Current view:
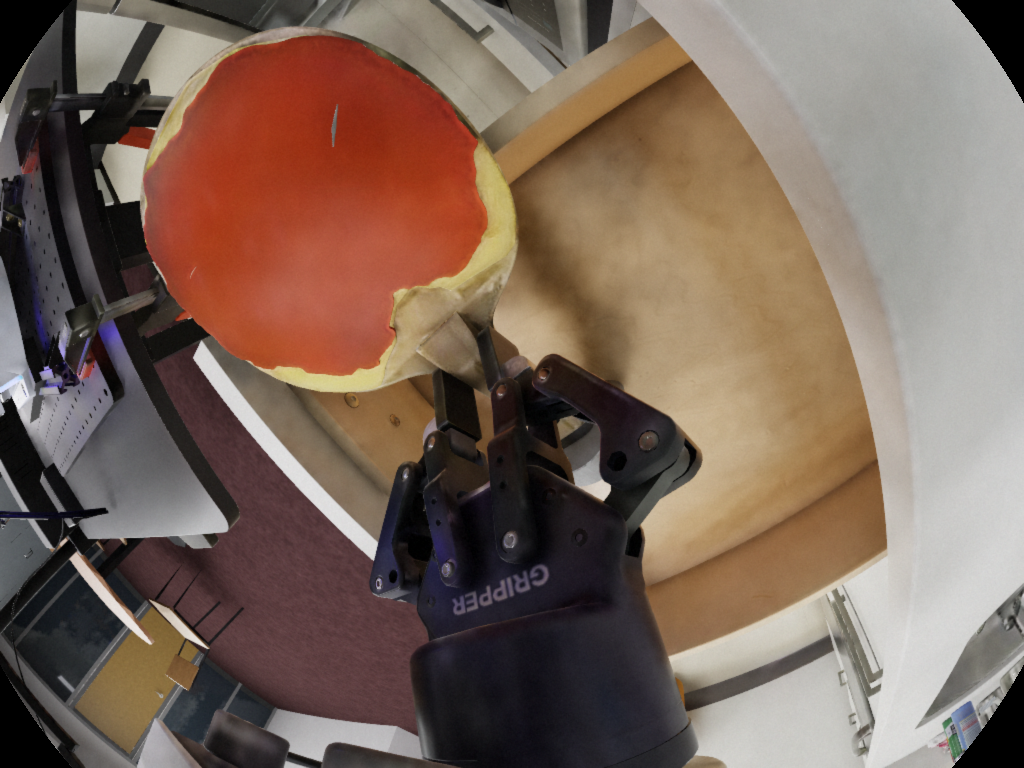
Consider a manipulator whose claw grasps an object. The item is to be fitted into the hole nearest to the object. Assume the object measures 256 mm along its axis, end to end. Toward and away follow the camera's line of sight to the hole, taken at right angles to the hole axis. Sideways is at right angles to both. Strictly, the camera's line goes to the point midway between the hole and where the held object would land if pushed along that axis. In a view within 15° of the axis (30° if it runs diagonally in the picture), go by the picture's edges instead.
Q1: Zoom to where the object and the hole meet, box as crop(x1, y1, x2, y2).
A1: crop(410, 280, 630, 500)
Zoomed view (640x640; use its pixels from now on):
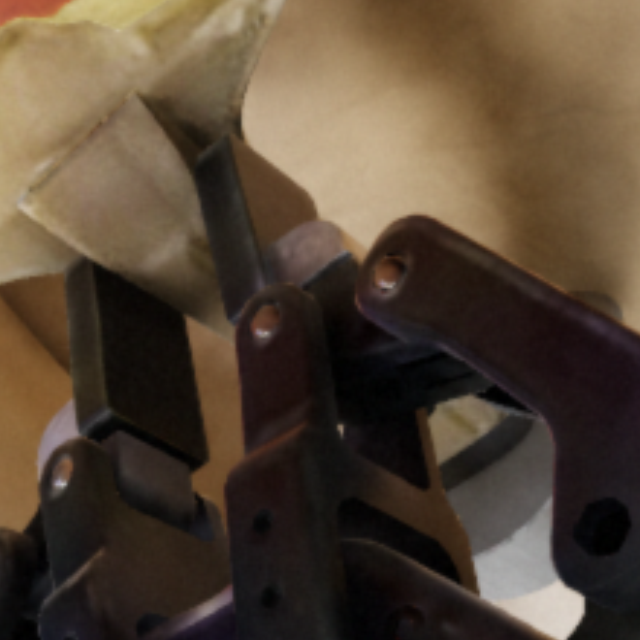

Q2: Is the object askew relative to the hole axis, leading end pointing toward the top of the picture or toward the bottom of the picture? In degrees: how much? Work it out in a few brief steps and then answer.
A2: Leading end at (453, 406)
50 mm back along its center line: (296, 289)
If it were straight, that would be at (296, 293)
The difference has a component of 3.0 px toward the top of the picture
At about 5.58 px/mm, that's 3.0 / 5.58 = 0.5 mm
Its tail end leans asin(0.5 / 50) = 1° that way, so its leading end points toward the bottom of the picture
Answer: 1 degree down
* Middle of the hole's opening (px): (456, 420)
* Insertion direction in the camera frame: [0.65, 0.46, 0.60]
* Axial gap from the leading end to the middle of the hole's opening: 1.7 mm
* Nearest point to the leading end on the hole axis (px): (452, 417)
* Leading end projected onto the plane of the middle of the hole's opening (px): (458, 409)
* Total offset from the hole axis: 2.5 mm
